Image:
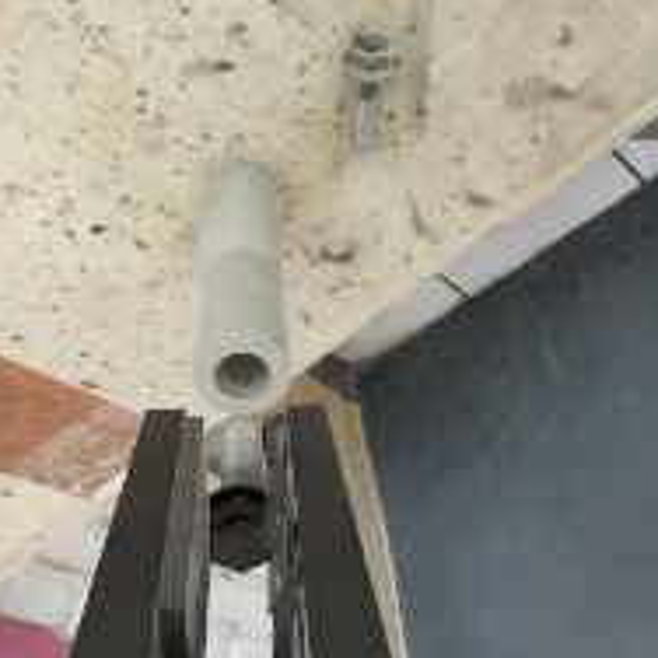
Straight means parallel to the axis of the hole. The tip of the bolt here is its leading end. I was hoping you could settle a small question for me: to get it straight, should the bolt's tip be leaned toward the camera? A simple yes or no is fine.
Yes

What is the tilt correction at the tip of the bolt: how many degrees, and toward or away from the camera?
10° toward the camera

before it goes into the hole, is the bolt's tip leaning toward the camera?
no

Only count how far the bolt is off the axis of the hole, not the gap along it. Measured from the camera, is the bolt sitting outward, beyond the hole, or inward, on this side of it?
Inward

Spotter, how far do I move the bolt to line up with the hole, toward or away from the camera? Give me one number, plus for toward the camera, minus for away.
-2.9 mm
